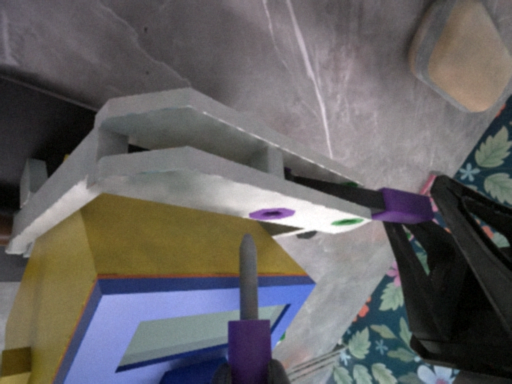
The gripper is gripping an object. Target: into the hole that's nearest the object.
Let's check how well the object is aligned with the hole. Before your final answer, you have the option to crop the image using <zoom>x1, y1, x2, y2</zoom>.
<zoom>170, 160, 330, 320</zoom>
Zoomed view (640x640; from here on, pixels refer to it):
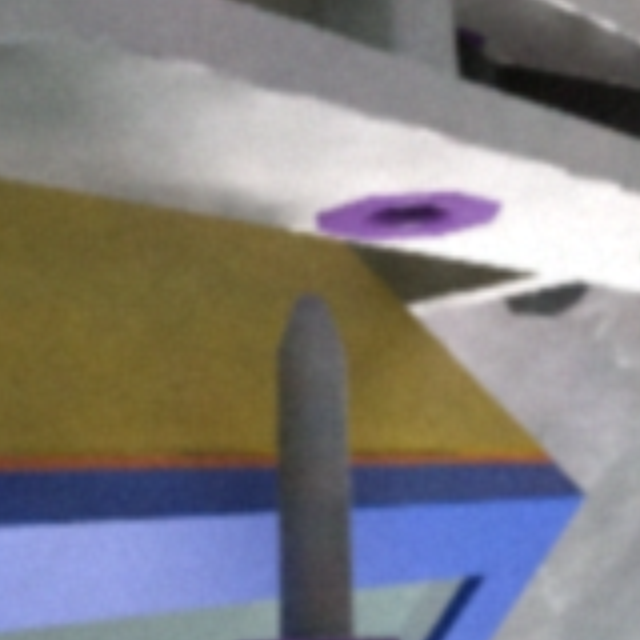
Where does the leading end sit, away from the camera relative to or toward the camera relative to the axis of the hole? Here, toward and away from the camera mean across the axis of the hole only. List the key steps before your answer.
Leading end at [309, 296], hole at [407, 217]
Gap along the axis ≈ 7.3 mm
Pushed straight in, it lands at [305, 216]
Its miss has a component of 7.5 px toward the camera
Scale that way ≈ 2.68 px/mm
Offset = 7.5 / 2.68 = 2.8 mm
So: Toward
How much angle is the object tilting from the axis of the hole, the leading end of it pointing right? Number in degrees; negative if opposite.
1
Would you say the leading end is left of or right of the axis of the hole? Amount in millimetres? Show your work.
Leading end at [309, 296], hole at [407, 217]
Gap along the axis ≈ 7.3 mm
Pushed straight in, it lands at [305, 216]
Its miss has a component of 101.9 px left
Scale that way ≈ 10.86 px/mm
Offset = 101.9 / 10.86 = 9.4 mm
So: Left, 9.4 mm
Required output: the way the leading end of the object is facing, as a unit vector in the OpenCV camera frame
[-0.03, -0.91, 0.41]
